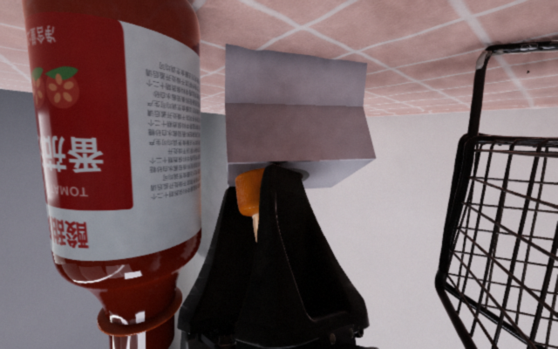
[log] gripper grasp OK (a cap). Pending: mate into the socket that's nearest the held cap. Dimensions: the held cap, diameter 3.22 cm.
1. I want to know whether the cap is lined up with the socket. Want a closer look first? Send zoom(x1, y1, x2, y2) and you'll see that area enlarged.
zoom(180, 90, 350, 260)
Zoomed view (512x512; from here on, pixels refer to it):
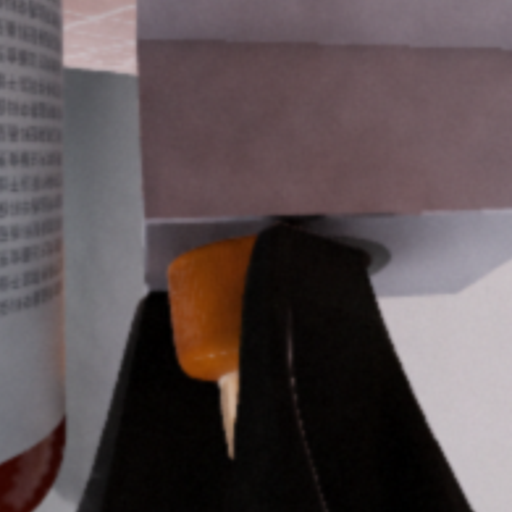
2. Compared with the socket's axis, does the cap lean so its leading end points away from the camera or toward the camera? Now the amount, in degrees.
away, 1 deg
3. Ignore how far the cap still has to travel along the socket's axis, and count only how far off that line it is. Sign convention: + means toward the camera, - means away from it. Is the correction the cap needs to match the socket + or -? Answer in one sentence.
The correction is -.
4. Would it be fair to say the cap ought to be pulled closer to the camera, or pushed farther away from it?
pushed
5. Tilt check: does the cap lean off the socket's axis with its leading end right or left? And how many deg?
left, 1 deg
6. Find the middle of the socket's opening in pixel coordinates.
(286, 271)
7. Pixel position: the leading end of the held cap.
(250, 263)
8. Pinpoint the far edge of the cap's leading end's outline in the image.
(254, 285)
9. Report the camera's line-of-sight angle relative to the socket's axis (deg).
74 deg
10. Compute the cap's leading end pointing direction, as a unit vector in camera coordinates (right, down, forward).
[-0.13, -0.94, 0.31]
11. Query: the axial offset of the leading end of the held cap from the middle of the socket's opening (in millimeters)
1 mm
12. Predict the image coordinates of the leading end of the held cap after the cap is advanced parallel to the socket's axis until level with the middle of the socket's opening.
(250, 258)
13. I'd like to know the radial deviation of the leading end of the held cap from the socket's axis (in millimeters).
14 mm
